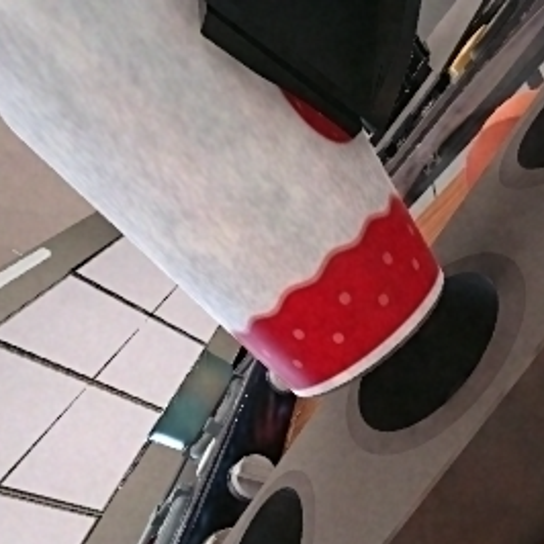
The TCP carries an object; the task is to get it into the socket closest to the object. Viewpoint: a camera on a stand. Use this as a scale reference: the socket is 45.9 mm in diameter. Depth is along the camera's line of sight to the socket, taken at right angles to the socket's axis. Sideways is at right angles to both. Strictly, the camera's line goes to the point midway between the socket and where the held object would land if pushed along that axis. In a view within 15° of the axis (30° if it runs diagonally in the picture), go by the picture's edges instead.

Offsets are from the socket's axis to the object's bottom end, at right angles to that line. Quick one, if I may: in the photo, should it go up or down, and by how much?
Up, 4.2 mm
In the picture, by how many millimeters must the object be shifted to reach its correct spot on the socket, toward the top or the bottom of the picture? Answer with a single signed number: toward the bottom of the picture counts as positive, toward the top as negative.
-4.2 mm
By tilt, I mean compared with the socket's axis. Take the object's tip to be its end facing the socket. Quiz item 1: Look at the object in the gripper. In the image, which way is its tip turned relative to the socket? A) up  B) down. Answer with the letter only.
B
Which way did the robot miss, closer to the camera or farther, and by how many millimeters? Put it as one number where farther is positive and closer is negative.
+1.6 mm
